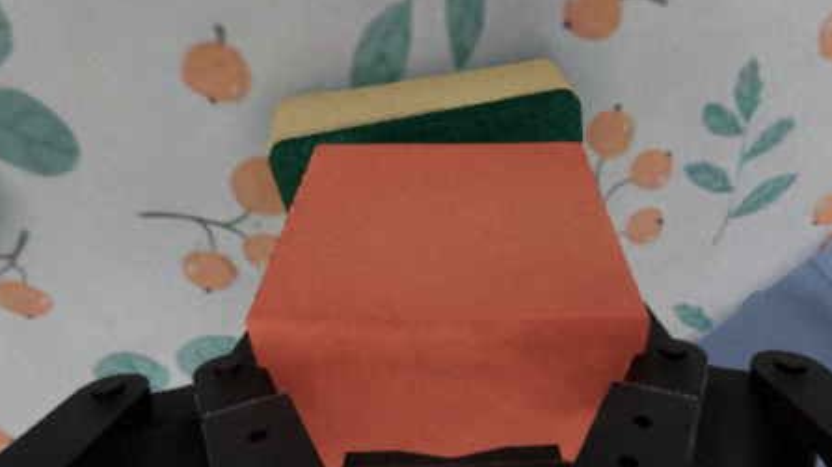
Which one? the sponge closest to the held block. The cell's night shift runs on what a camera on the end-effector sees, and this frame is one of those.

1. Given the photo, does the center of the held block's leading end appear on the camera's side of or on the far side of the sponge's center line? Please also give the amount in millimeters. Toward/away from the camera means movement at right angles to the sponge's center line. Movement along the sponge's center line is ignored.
camera's side, 8.3 mm
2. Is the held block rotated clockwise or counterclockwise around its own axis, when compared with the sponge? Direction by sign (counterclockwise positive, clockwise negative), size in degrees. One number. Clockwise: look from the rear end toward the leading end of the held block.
-8
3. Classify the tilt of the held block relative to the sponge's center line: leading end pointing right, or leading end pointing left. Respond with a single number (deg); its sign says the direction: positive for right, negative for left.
6
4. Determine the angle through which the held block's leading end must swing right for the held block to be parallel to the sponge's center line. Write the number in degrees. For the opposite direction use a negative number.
-6
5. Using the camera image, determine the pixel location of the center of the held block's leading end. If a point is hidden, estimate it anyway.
(451, 245)
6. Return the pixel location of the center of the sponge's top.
(440, 205)
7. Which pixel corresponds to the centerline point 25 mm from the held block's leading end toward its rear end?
(453, 302)
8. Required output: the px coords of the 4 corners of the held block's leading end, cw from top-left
(315, 142), (585, 139), (561, 327), (343, 332)
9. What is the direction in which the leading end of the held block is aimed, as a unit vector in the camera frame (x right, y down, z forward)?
[-0.03, -0.54, 0.84]
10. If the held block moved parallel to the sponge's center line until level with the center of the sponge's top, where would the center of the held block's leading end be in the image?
(439, 185)
